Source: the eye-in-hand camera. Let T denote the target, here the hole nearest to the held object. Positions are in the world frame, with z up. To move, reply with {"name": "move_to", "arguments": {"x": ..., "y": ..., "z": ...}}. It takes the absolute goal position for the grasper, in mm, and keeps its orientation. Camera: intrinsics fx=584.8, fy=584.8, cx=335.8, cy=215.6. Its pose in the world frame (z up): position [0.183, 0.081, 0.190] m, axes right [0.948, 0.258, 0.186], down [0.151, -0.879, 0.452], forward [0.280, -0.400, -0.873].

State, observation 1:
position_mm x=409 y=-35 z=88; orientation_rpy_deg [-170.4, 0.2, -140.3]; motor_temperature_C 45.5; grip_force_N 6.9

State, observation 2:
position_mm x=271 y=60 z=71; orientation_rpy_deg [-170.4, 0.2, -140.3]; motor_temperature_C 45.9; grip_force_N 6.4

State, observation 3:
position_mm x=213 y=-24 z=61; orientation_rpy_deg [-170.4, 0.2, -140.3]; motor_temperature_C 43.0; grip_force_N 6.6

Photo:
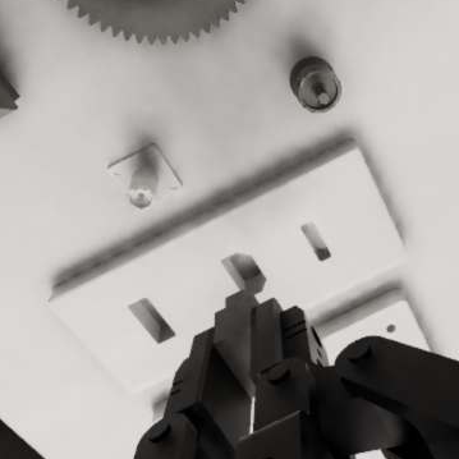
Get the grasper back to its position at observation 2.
{"name": "move_to", "arguments": {"x": 271, "y": 60, "z": 71}}

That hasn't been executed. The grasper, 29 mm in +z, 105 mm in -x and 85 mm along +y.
{"name": "move_to", "arguments": {"x": 108, "y": 61, "z": 90}}

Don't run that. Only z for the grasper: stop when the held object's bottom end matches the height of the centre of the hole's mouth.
{"name": "move_to", "arguments": {"x": 213, "y": -24, "z": 36}}

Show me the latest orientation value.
[-170.4, 0.2, -140.3]
